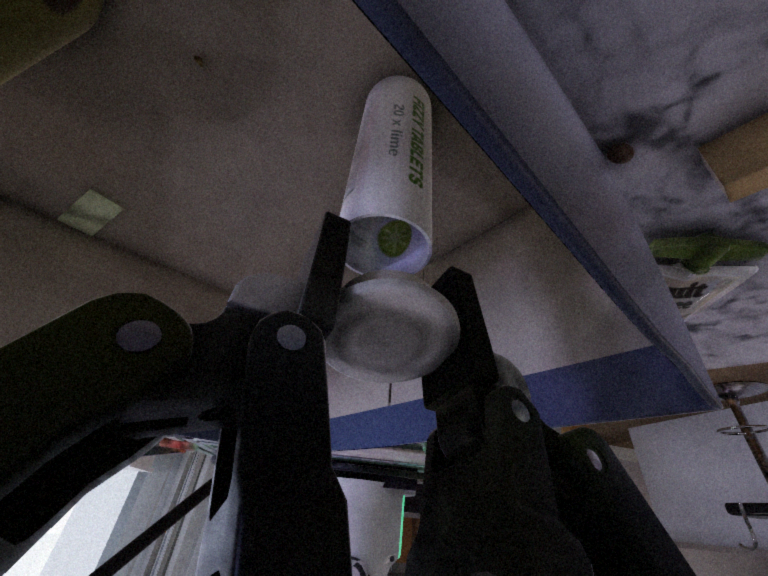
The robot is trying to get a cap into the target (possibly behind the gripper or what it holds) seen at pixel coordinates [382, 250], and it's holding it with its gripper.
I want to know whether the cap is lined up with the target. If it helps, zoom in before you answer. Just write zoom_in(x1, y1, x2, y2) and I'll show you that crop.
zoom_in(300, 180, 490, 370)
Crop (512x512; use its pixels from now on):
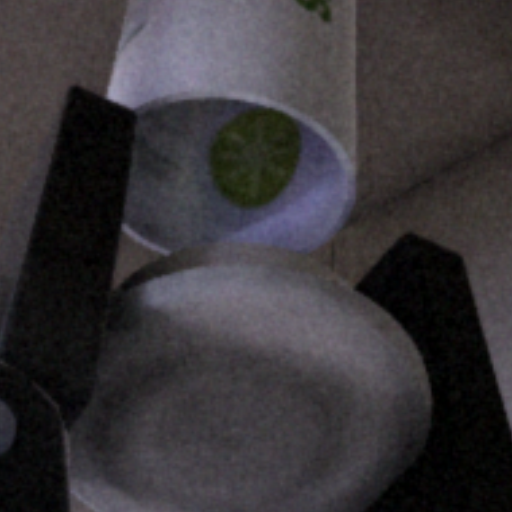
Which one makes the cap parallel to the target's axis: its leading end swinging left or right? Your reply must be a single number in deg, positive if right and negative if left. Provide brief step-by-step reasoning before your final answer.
Leading end at (232,353)
10 mm back along its center line: (235,430)
If it were straight, that would be at (224,446)
The difference has a component of 9.5 px right
At about 11.01 px/mm, that's 9.5 / 11.01 = 0.9 mm
Its back end leans asin(0.9 / 10) = 5° that way, so its leading end points left
So: 5
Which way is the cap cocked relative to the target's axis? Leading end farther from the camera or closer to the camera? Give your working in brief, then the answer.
If it were straight, the cap would be seen about 60° from end-on
It's seen about 44° from end-on
Its back end leans 60 - 44 = 16° closer to the camera, so its leading end points farther from the camera
So: farther
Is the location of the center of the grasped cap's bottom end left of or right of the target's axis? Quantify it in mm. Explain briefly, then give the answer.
Leading end at (232,353), target at (223,189)
Gap along the axis ≈ 21.4 mm
Pushed straight in, it lands at (247,188)
Its miss has a component of 24.1 px right
Scale that way ≈ 8.91 px/mm
Offset = 24.1 / 8.91 = 2.7 mm
So: 2.7 mm right
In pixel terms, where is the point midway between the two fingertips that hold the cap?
(235,231)
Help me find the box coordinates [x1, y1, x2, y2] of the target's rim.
[99, 97, 347, 263]
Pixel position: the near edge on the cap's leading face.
(241,241)
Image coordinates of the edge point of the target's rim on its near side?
(230,97)
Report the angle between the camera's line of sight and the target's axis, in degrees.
49
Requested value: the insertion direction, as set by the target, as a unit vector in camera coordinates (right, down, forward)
[0.08, -0.82, 0.56]
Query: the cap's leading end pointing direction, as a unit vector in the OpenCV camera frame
[-0.02, -0.64, 0.77]
